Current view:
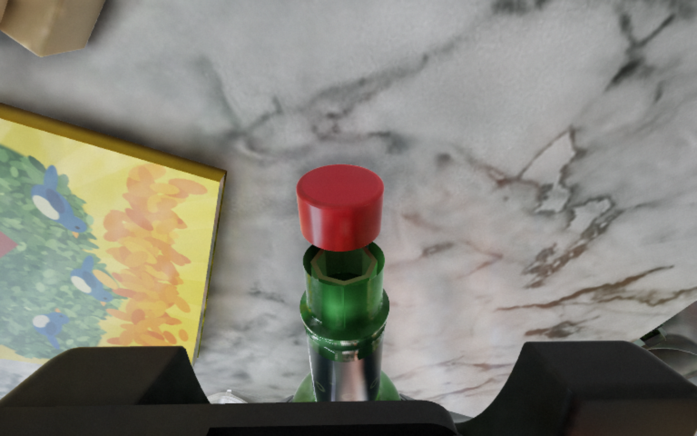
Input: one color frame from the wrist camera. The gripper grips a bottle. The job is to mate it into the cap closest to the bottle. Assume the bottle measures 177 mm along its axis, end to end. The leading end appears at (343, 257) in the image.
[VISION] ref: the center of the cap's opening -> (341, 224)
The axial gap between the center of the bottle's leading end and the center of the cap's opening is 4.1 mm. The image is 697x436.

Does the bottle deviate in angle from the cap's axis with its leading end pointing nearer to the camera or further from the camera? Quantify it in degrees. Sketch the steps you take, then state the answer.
Leading end at (343, 257)
50 mm back along its center line: (346, 366)
If it were straight, that would be at (345, 354)
The difference has a component of 12.8 px nearer to the camera
At about 2.67 px/mm, that's 12.8 / 2.67 = 4.8 mm
Its tail end leans asin(4.8 / 50) = 6° that way, so its leading end points further from the camera
=> further, 6 degrees

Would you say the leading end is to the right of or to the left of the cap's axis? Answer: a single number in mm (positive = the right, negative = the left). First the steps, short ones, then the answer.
Leading end at (343, 257), cap at (341, 224)
Gap along the axis ≈ 4.1 mm
Pushed straight in, it lands at (343, 246)
Its miss has a component of 2.2 px to the right
Scale that way ≈ 3.59 px/mm
Offset = 2.2 / 3.59 = 0.6 mm
=> 0.6

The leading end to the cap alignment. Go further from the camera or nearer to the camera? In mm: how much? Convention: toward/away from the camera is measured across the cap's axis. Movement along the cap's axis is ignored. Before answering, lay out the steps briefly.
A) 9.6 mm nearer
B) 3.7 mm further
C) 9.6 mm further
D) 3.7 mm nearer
Leading end at (343, 257), cap at (341, 224)
Gap along the axis ≈ 4.1 mm
Pushed straight in, it lands at (343, 246)
Its miss has a component of 22.1 px nearer to the camera
Scale that way ≈ 2.3 px/mm
Offset = 22.1 / 2.3 = 9.6 mm
=> C
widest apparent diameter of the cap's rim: 78 px
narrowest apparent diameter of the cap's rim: 47 px
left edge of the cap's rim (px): (302, 225)
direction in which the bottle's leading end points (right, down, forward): [-0.01, -0.86, -0.52]
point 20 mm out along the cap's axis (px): (342, 271)
